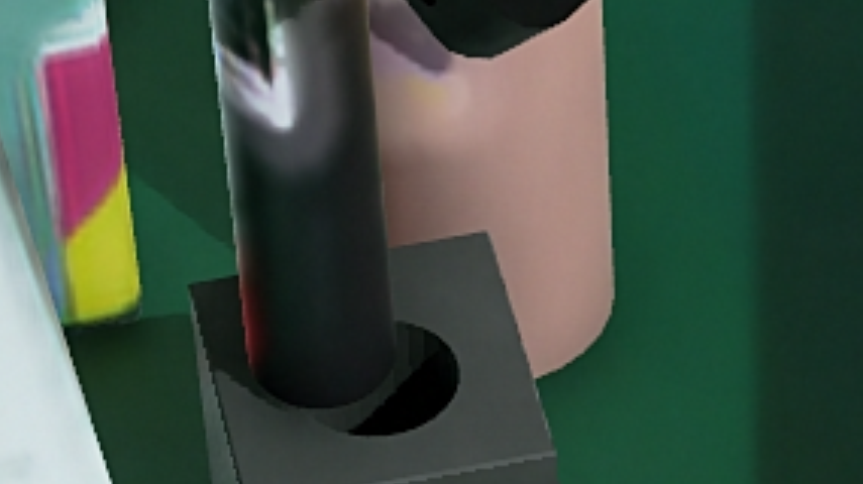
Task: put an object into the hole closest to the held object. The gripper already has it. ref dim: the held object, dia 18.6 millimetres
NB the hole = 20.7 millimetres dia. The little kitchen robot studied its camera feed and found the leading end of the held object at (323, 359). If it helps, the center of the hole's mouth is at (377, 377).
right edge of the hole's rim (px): (459, 370)
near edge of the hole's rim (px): (382, 436)
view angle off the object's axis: 45°
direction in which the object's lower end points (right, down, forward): [0.02, 0.69, 0.72]
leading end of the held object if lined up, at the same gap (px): (376, 371)
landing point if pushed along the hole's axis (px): (323, 365)
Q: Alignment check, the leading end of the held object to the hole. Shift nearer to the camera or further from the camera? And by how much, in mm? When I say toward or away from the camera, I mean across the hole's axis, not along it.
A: 3.0 mm nearer
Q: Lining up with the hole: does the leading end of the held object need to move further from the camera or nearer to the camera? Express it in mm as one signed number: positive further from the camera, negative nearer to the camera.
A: -3.0
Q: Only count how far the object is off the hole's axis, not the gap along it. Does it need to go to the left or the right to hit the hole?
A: right
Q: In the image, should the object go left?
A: No
